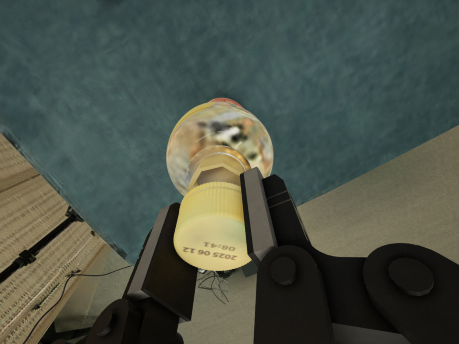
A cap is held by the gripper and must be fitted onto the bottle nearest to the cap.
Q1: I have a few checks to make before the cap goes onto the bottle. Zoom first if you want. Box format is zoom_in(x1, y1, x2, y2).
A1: zoom_in(150, 140, 280, 270)
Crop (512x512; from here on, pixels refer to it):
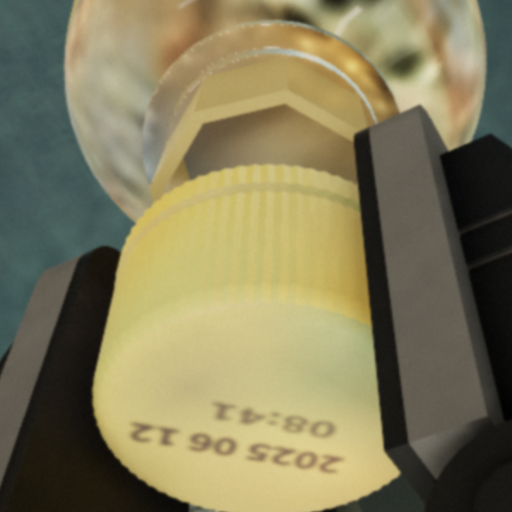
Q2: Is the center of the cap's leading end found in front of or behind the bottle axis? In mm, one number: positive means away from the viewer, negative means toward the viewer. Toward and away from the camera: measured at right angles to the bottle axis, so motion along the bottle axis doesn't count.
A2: 6.2
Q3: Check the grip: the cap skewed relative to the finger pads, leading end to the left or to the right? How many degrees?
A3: 0 degrees
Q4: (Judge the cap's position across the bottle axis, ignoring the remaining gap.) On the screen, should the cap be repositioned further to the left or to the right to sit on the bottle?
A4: It should be repositioned further to the left.
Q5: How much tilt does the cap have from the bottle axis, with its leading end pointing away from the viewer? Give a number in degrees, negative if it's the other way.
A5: -14
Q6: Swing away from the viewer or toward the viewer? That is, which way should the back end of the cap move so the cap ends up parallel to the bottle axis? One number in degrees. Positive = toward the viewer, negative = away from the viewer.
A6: 14
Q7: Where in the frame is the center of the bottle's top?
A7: [270, 203]
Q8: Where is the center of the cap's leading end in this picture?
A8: [271, 283]
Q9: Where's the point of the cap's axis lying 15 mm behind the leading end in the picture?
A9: [266, 407]
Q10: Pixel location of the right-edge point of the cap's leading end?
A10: [421, 290]
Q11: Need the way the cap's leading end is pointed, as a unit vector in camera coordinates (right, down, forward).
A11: [-0.01, -0.56, 0.83]
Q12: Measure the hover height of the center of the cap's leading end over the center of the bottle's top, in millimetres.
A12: 5.8 mm
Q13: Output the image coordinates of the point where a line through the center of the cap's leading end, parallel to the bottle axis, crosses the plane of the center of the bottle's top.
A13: [273, 255]
